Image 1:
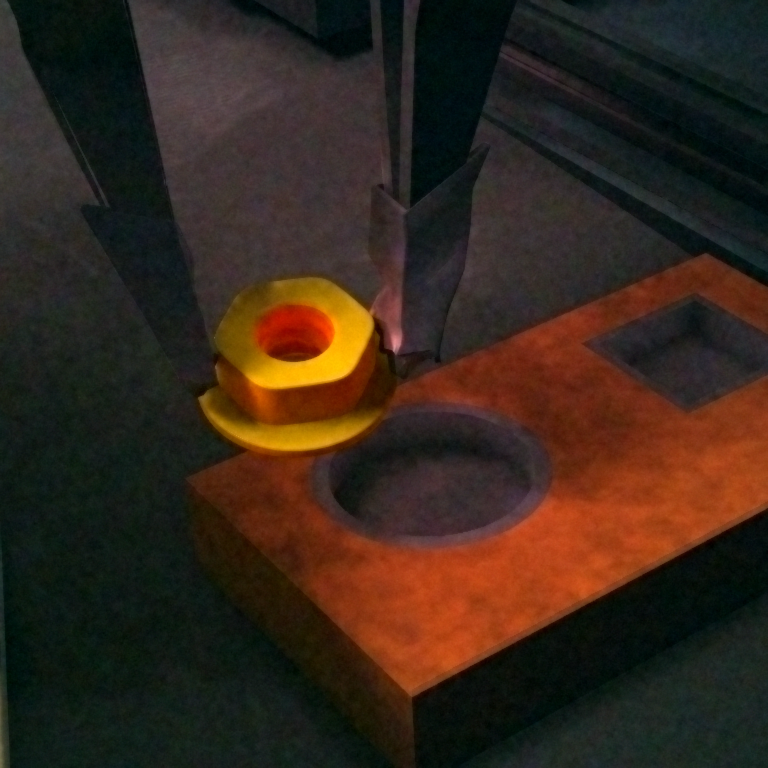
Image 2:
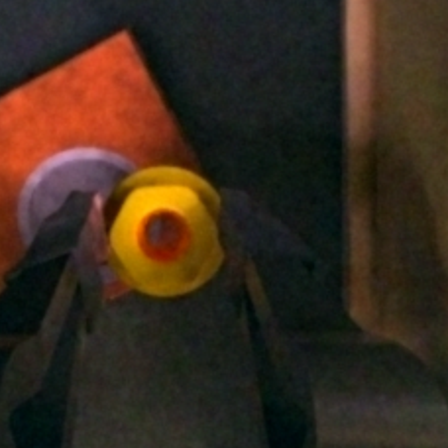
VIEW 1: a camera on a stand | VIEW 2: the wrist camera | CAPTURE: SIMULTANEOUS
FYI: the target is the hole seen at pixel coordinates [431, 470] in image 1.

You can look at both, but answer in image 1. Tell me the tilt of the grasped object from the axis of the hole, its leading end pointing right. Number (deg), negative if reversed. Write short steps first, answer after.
Leading end at [297, 383]
10 mm back along its center line: [295, 343]
If it were straight, that would be at [293, 334]
The difference has a component of 2.1 px right
At about 5.9 px/mm, that's 2.1 / 5.9 = 0.4 mm
Its rear end leans asin(0.4 / 10) = 2° that way, so its leading end points left
=> -2
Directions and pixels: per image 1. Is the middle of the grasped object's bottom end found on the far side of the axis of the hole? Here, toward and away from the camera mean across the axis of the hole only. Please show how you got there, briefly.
Image 1: leading end at [297, 383], hole at [431, 470]
Image 2: leading end at [164, 230], hole at [88, 218]
Let g be the gap along the axis, d the offset away from image 1's camera, and s the offset to the right in image 1
s ≈ -22.9 mm
In image 1 it looks 16.0 mm out along the axis: 0.8 g + 0.6 d + 0.03 s = 16.0
In image 2 it looks -3.5 mm out along the axis: 0.33 g + 0.91 d + 0.24 s = -3.5
Solving: g = 26.4 mm, d = -7.4 mm
=> no
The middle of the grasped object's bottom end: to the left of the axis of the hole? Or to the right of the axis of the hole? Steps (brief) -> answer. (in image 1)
Leading end at [297, 383], hole at [431, 470]
Gap along the axis ≈ 26.6 mm
Pushed straight in, it lands at [308, 504]
Its miss has a component of 124.9 px left
Scale that way ≈ 5.45 px/mm
Offset = 124.9 / 5.45 = 22.9 mm
=> left
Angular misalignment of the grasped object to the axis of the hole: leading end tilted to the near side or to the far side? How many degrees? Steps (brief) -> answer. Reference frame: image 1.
If it were straight, the grasped object would be seen about 56° from end-on
It's seen about 42° from end-on
Its rear end leans 56 - 42 = 14° to the near side, so its leading end points to the far side
=> far side, 14 degrees
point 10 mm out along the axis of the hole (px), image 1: [429, 427]
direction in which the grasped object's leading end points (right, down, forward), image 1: [0.00, 0.67, 0.74]
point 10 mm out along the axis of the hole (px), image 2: [84, 228]
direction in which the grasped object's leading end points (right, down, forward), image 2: [0.10, -0.01, 1.00]
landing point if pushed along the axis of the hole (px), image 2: [164, 201]
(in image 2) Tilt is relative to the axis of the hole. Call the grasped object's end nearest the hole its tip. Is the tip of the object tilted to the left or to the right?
The tip is tilted to the right.
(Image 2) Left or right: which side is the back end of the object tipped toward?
Left
